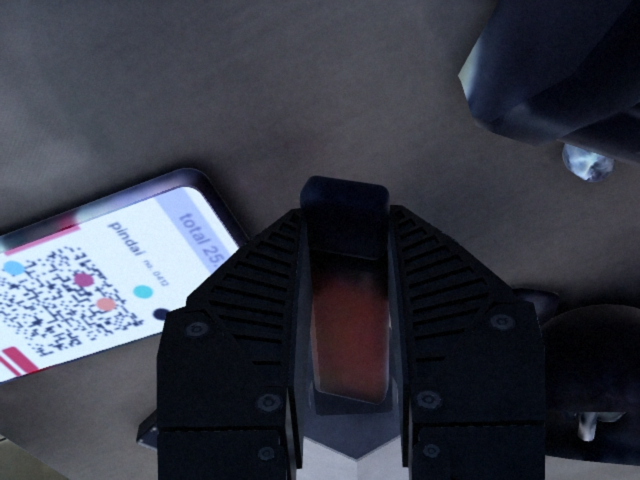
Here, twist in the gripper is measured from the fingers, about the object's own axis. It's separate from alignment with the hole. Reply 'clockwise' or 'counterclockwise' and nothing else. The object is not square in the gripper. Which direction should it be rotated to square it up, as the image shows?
counterclockwise
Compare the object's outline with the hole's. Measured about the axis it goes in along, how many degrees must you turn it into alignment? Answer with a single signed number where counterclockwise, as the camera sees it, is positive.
+18 degrees
